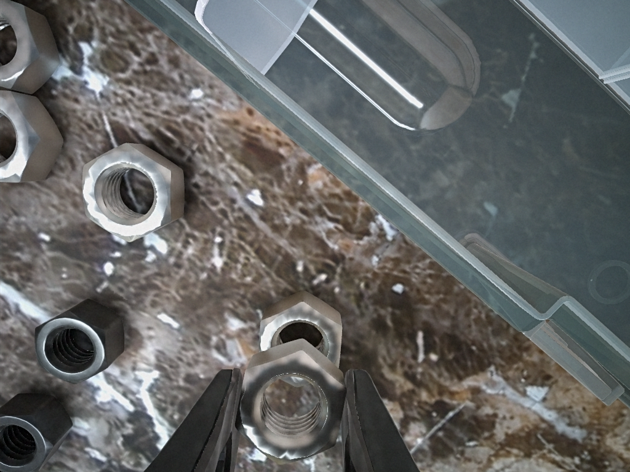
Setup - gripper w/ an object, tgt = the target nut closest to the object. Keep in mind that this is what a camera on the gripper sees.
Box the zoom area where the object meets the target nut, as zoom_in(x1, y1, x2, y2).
zoom_in(220, 232, 460, 472)
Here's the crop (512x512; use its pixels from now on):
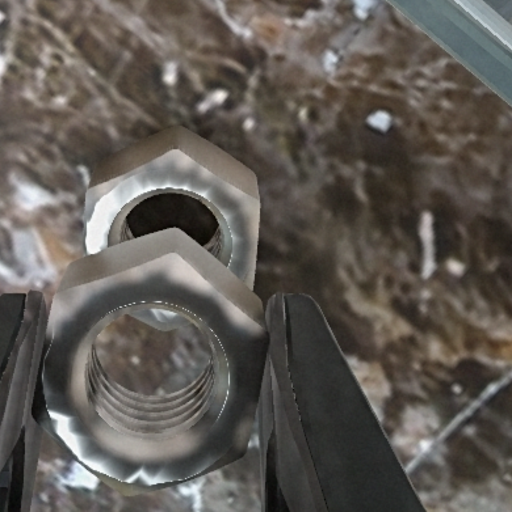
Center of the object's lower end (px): (154, 333)
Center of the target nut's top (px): (169, 246)
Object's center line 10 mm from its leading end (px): (150, 370)
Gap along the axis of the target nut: 13.6 mm
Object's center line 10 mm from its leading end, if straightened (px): (148, 385)
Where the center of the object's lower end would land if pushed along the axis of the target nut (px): (160, 277)
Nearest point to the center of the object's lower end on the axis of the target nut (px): (164, 298)
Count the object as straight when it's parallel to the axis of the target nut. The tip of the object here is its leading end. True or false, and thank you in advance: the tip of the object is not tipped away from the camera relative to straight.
False
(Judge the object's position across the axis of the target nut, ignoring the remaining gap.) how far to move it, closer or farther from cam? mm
closer, 4.7 mm
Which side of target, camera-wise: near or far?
Far.
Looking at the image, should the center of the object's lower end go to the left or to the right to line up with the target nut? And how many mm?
Right, 0.8 mm
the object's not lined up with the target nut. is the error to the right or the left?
to the left
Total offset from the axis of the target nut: 4.8 mm
